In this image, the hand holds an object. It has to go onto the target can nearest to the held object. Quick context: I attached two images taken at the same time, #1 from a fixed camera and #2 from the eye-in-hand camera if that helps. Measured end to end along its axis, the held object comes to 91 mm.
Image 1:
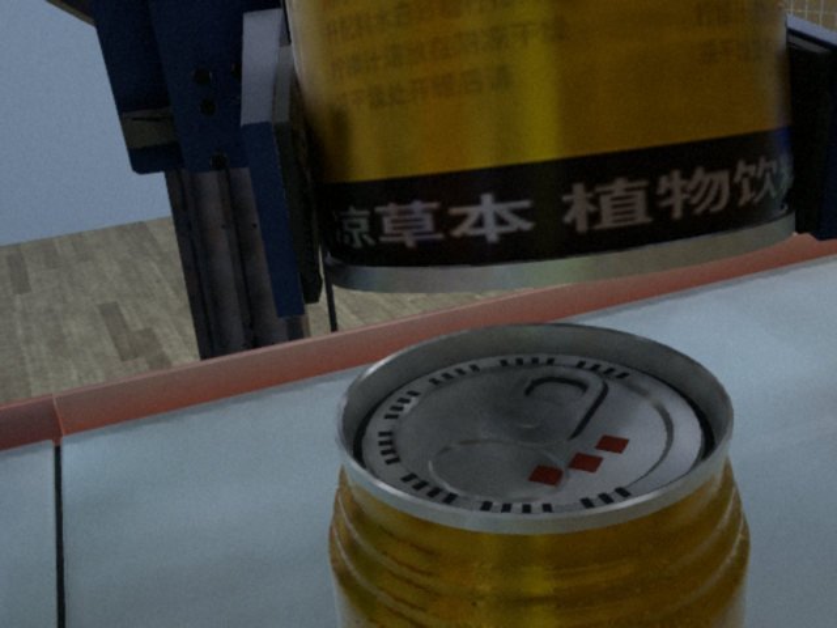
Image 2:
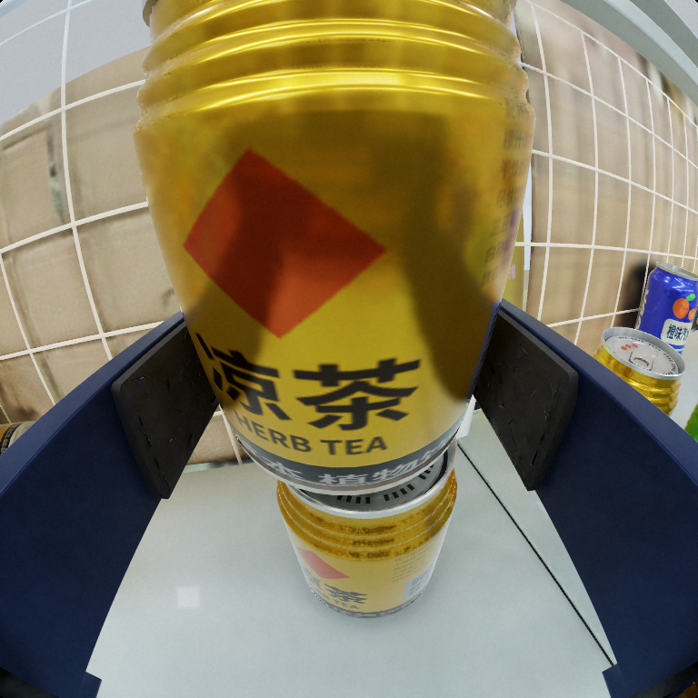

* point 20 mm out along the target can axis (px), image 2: [364, 386]
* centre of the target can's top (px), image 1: [527, 400]
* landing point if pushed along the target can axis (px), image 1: [556, 387]

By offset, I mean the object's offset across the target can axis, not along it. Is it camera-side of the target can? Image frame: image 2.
Yes.
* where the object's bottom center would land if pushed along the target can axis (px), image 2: [349, 444]
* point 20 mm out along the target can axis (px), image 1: [522, 276]
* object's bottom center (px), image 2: [345, 386]
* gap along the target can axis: 22 mm
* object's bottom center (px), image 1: [552, 249]

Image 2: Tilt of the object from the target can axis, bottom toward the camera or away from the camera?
away

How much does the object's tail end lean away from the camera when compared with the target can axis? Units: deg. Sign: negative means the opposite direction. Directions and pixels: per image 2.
-13.0
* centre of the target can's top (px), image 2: [365, 437]
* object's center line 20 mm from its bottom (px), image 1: [538, 108]
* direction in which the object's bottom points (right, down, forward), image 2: [0.03, 0.75, 0.66]
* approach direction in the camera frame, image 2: [0.05, 0.88, 0.47]

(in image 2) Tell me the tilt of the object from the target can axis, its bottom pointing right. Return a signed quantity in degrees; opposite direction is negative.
-1.1

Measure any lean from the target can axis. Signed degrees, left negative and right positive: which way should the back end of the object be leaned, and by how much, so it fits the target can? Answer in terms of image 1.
+3.8°
